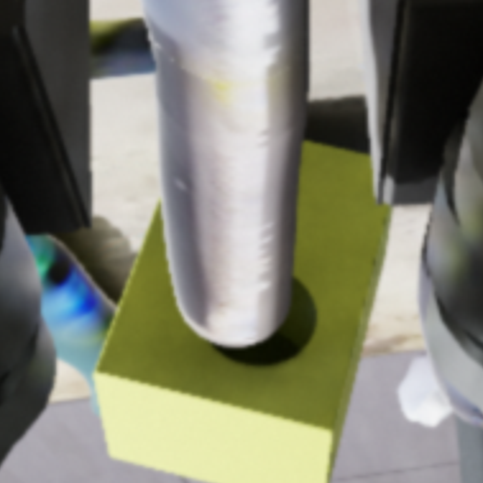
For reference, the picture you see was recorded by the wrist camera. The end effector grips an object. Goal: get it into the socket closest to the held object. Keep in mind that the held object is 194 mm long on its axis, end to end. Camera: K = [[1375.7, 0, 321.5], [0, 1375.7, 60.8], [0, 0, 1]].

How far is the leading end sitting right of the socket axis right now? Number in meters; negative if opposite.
-0.004
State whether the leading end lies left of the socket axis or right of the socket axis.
left
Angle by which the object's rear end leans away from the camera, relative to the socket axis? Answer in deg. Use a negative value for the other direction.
-9
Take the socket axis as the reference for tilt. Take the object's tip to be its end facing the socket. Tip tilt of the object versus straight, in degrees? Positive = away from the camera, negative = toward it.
+9°
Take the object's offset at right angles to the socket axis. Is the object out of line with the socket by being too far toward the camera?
Yes
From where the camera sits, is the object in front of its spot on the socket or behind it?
in front
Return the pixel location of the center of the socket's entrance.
(257, 313)
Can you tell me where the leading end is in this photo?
(234, 293)
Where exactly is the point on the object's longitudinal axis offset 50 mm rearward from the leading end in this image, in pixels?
(227, 162)
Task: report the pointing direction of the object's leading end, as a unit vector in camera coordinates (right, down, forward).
[-0.04, 0.48, 0.88]
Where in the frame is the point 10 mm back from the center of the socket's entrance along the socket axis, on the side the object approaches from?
(258, 285)
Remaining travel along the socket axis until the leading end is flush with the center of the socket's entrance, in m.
0.017 m
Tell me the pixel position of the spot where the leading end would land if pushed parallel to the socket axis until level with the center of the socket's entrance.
(235, 342)
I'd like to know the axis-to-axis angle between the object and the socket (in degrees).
9°
